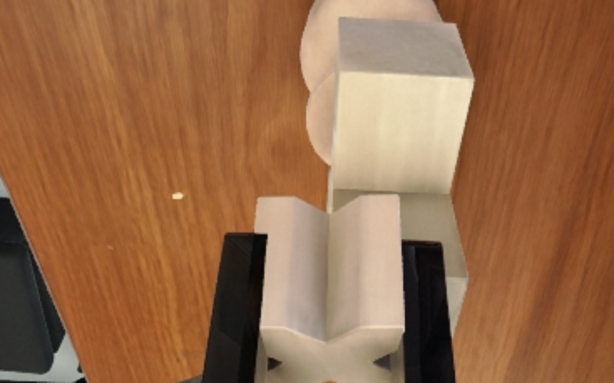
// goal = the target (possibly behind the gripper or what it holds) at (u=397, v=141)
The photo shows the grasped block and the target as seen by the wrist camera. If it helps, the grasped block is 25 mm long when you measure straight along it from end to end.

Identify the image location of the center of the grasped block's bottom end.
(331, 236)
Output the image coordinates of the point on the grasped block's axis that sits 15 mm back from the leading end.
(329, 308)
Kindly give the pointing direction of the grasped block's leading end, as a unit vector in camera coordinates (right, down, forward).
[0.03, -0.79, 0.61]
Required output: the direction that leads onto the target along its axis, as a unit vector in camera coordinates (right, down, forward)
[0.02, -0.66, 0.76]
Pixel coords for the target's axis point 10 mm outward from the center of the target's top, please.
(400, 167)
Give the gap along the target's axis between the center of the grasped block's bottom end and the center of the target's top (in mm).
37
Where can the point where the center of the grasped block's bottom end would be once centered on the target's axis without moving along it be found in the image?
(409, 255)
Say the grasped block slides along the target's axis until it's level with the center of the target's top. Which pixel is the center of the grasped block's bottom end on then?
(334, 123)
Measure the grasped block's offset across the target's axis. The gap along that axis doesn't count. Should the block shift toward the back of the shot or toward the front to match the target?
Toward the back
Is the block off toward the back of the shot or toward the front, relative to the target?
Toward the front
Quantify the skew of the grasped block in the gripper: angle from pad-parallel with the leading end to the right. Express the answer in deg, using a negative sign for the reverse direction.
-0.2
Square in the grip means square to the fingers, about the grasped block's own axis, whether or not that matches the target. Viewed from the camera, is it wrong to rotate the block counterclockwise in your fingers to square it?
Yes
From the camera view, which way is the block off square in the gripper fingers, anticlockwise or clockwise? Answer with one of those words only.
anticlockwise
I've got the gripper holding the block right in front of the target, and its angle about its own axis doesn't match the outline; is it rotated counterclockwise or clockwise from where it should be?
It's rotated 5.9° counterclockwise from where it should be.
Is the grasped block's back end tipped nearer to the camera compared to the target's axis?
no
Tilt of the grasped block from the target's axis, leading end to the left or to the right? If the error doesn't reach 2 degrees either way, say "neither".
neither
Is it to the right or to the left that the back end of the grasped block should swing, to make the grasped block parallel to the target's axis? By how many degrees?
1.0 degrees right
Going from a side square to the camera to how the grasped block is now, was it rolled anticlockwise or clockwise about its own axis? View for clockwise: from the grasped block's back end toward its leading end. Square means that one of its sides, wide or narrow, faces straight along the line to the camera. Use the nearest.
anticlockwise
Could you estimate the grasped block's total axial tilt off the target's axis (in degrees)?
11.4
